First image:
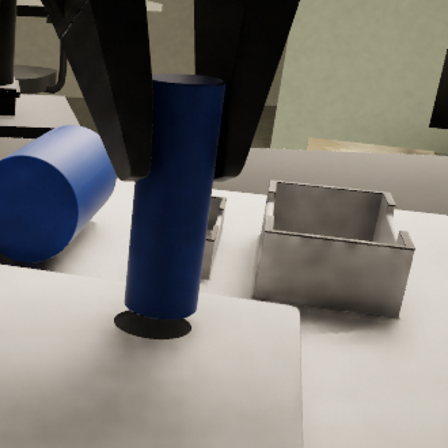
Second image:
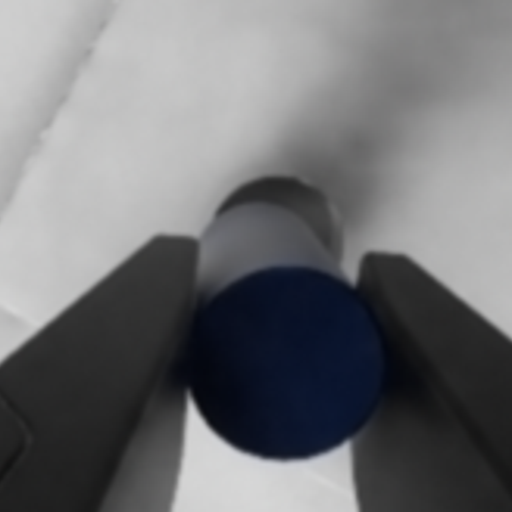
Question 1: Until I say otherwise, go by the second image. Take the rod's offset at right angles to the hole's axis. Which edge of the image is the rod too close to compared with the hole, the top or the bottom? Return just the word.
bottom
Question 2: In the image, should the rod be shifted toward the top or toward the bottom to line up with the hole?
Toward the top
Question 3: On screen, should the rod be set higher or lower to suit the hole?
higher
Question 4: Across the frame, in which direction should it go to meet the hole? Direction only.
right
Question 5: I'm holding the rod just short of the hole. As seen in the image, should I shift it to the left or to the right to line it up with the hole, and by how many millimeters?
To the right, 2.6 mm
